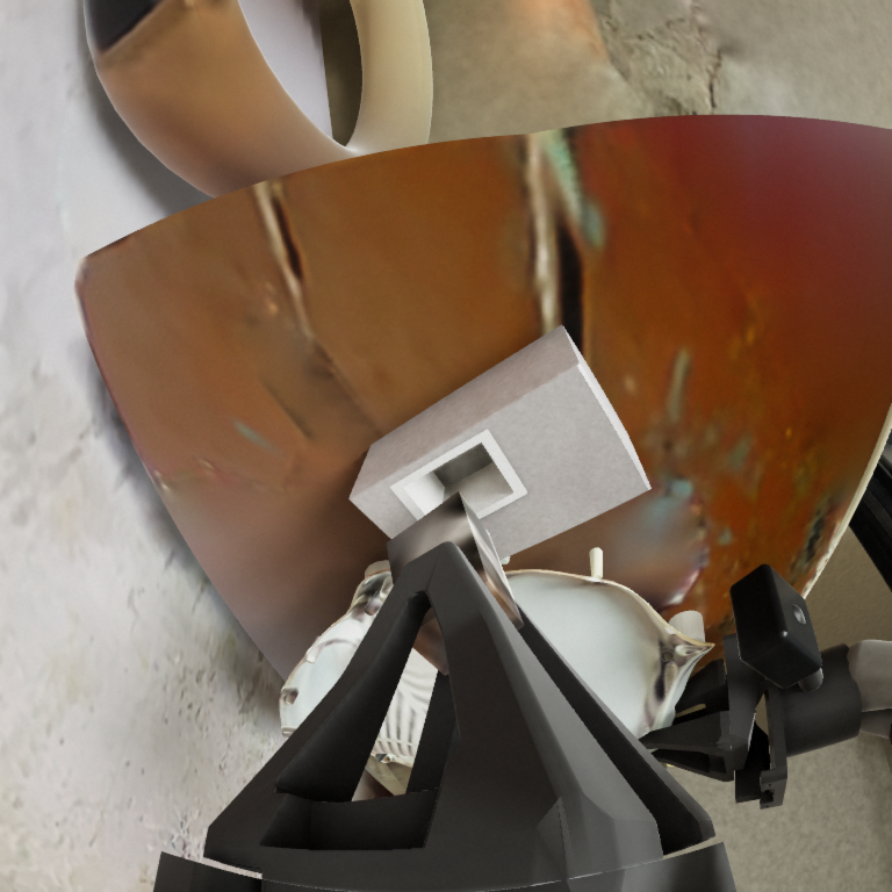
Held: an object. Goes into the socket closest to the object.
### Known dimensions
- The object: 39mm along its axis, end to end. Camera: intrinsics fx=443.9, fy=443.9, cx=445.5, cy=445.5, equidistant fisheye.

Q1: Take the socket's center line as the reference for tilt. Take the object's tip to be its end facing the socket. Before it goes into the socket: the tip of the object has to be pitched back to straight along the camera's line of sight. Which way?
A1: Toward the lens
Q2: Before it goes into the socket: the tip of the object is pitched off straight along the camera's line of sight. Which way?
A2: Away from the lens
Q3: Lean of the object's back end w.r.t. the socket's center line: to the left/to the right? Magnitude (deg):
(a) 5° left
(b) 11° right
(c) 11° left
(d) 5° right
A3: b
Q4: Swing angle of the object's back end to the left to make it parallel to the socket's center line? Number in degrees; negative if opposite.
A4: 11
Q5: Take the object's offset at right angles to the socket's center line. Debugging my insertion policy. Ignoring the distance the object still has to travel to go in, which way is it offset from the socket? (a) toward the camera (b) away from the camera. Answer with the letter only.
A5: b
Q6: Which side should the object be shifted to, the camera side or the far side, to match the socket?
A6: The camera side, 5.4 mm.
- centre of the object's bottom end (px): (438, 538)
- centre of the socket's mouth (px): (458, 490)
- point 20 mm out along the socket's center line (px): (453, 535)
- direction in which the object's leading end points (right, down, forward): [-0.11, -0.39, 0.91]
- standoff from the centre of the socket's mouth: 1.66 cm
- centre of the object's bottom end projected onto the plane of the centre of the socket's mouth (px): (443, 501)
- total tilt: 16°
